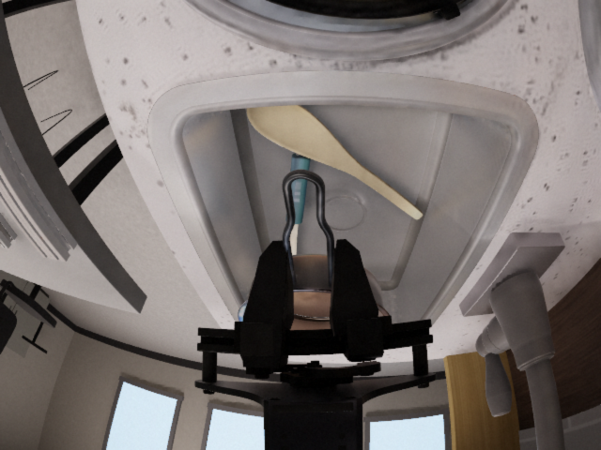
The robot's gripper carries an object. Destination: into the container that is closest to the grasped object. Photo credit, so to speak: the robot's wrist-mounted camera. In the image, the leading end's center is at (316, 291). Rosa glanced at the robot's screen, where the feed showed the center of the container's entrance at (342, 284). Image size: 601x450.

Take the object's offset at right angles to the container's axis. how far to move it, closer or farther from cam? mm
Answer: closer, 7.4 mm
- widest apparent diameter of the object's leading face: 124 px
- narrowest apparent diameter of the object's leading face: 65 px
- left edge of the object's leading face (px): (256, 288)
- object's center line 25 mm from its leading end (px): (314, 323)
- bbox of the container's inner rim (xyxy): [163, 115, 529, 343]
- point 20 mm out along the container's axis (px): (342, 311)
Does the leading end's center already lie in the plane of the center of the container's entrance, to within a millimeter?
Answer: yes
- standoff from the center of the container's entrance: 0.6 mm
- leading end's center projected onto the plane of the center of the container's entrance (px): (316, 290)
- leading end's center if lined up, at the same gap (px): (342, 285)
